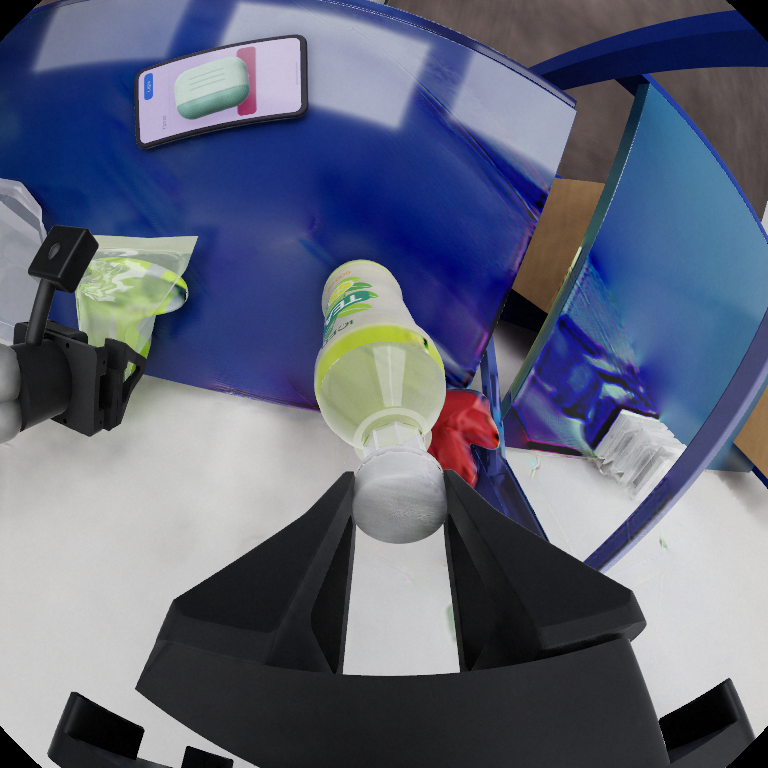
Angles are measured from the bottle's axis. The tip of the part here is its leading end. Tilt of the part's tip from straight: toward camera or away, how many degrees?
Away, 11°
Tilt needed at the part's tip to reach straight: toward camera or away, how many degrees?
Toward, 11°
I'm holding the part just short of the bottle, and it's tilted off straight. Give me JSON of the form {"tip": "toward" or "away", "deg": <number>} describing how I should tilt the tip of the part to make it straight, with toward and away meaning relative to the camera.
{"tip": "toward", "deg": 11}
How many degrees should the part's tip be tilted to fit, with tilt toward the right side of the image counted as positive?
-8°
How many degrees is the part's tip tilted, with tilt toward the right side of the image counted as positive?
8°
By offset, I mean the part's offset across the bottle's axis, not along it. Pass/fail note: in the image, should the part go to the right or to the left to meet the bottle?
To the right
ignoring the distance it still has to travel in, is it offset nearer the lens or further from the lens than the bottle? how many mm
nearer the lens, 3.6 mm
